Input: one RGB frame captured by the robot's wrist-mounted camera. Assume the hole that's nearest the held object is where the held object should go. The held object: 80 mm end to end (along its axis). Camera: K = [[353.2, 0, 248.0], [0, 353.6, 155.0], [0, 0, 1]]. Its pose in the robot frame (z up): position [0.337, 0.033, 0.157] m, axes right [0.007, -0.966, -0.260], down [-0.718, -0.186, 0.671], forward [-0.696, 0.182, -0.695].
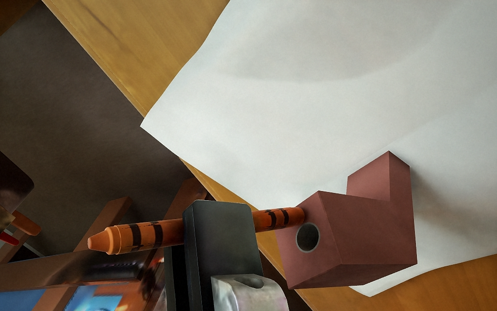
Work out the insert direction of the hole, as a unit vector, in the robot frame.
[-0.49, -0.72, -0.48]
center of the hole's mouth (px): (307, 237)
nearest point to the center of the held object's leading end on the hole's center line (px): (305, 237)
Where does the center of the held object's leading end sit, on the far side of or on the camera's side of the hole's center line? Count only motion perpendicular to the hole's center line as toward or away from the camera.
far side
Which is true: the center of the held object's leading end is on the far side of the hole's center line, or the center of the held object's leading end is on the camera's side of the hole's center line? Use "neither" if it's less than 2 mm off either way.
far side
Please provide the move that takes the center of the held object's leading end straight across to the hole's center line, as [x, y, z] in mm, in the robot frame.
[-1.2, -4.7, 8.3]
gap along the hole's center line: 1.1 mm
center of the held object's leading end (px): (297, 216)
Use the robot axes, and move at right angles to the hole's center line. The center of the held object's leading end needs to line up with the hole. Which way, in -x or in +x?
-x
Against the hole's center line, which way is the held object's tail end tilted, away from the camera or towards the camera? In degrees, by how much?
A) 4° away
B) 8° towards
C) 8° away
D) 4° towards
D
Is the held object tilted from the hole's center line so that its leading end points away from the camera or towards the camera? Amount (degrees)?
away, 4°
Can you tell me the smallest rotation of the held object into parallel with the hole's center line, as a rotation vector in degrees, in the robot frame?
[-8, 6, 0]
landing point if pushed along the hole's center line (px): (299, 216)
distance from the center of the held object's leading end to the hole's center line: 9.6 mm
